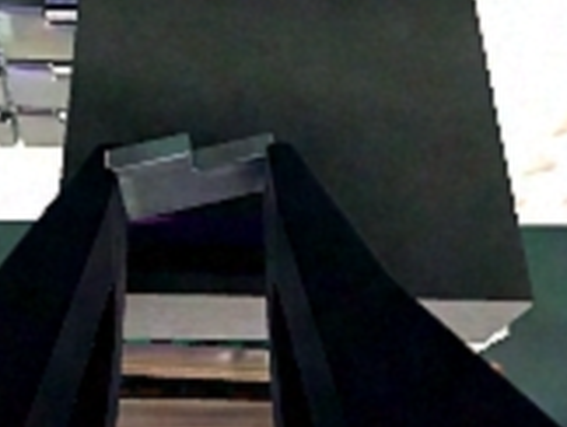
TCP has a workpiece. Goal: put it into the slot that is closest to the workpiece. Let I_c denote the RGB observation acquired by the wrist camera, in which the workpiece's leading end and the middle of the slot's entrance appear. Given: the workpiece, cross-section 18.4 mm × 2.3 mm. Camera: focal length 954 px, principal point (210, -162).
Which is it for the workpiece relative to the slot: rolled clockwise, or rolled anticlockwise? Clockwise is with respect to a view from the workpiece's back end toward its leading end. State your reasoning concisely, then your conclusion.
Across its leading end, its midline runs from (121, 213) to (268, 179)
Matched to the slot, that would run from (120, 196) to (271, 196)
So it's rolled about 13° anticlockwise
Answer: anticlockwise

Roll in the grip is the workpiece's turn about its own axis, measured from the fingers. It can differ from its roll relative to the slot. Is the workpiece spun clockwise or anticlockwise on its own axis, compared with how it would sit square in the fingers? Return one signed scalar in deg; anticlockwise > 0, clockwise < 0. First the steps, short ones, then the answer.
Across its leading end, its midline runs from (121, 213) to (268, 179)
Square in the fingers, that would run from (120, 197) to (271, 195)
So it's rolled about 12° anticlockwise
Answer: 12

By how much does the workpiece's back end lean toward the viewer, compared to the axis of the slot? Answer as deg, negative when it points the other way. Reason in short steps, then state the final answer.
If it were straight, the workpiece would be seen about 19° from end-on
It's seen about 15° from end-on
Its back end leans 19 - 15 = 4° toward the viewer, so its leading end points away from the viewer
Answer: 4

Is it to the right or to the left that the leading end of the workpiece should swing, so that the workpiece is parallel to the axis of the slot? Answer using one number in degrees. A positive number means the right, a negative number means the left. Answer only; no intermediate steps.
-3

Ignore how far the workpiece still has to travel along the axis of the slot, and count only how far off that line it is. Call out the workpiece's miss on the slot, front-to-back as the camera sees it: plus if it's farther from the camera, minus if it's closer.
+1.9 mm

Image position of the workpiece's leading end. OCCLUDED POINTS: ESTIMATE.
(195, 196)

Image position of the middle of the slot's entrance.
(209, 244)

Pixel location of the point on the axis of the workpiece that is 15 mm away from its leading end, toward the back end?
(194, 158)

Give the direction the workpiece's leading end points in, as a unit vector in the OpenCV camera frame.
[0.00, 0.58, 0.81]

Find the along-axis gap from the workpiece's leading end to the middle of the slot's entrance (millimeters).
11.4 mm

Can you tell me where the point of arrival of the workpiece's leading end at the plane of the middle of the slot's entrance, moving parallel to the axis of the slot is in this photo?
(192, 225)
